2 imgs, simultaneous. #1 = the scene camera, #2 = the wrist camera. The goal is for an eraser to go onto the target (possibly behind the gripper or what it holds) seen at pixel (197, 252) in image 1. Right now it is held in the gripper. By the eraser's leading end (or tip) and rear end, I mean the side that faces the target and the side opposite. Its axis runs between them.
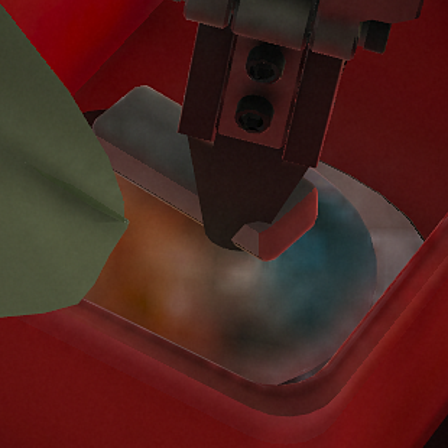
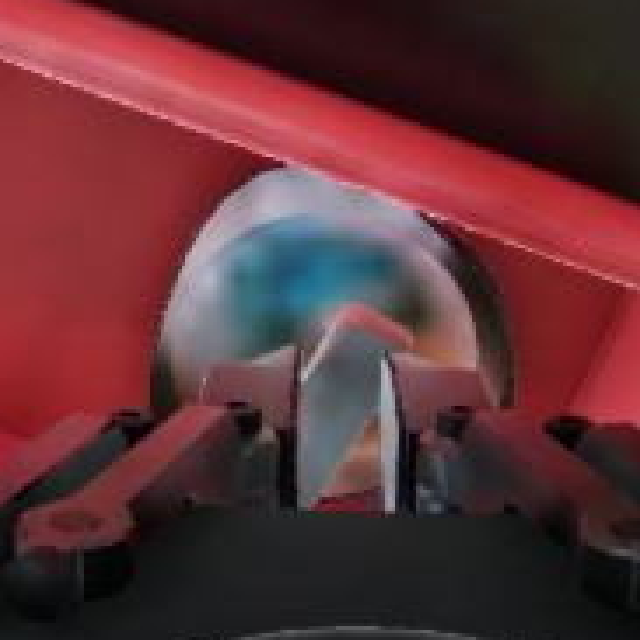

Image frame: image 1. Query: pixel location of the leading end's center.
(203, 193)
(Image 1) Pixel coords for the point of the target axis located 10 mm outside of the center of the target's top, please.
(200, 208)
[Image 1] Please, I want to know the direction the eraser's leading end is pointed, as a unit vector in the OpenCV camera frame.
[-0.01, 0.71, 0.70]
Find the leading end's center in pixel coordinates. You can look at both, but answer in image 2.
(328, 397)
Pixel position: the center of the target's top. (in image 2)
(332, 368)
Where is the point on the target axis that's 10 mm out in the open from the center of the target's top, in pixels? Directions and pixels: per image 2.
(331, 391)
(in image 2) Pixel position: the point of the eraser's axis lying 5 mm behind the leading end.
(328, 411)
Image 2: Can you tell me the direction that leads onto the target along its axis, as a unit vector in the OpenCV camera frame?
[0.07, -0.23, 0.97]
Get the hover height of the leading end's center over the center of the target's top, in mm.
13
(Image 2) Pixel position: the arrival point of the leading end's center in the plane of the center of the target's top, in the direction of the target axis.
(330, 366)
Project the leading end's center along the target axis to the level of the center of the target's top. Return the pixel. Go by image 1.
(199, 251)
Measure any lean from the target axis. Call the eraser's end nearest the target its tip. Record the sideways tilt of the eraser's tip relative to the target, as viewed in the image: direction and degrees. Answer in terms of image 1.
Right, 3°
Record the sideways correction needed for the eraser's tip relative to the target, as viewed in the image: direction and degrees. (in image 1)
Left, 3°
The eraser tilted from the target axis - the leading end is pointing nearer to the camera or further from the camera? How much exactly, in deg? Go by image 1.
1° nearer
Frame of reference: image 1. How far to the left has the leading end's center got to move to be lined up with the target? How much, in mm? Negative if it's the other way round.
0
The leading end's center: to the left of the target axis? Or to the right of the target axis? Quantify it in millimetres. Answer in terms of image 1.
0 mm
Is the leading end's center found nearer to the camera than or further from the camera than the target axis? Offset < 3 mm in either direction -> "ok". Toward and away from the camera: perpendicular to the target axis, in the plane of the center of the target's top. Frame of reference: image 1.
ok
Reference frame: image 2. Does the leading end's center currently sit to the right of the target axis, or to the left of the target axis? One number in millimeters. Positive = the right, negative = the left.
0
